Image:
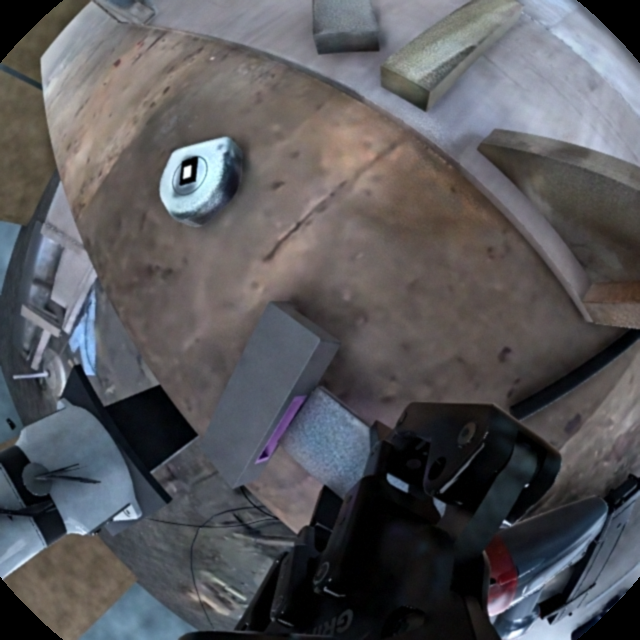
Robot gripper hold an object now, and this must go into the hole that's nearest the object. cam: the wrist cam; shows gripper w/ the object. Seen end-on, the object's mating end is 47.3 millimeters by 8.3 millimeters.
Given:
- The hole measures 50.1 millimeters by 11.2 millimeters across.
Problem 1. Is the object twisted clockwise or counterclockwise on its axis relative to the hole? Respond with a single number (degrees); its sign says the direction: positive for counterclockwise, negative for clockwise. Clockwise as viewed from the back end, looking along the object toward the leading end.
-5.2
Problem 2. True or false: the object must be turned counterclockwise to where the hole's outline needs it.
True
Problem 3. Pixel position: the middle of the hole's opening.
(279, 431)
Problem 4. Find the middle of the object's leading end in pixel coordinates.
(298, 414)
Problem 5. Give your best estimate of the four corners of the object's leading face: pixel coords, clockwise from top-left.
(315, 384), (321, 384), (283, 440), (276, 442)
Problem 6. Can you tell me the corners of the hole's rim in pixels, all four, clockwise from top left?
(292, 401), (303, 400), (268, 456), (257, 460)
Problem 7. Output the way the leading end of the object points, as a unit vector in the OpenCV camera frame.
[-0.72, -0.49, 0.49]
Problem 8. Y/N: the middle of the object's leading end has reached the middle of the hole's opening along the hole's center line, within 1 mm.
yes
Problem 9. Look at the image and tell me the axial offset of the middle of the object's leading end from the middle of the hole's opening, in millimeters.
0.2 mm
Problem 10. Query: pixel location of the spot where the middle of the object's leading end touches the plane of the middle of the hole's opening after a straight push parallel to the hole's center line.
(298, 414)
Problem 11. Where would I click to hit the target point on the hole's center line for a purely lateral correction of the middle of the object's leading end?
(279, 432)
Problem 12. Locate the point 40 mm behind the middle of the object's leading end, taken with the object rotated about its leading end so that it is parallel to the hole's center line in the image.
(345, 456)
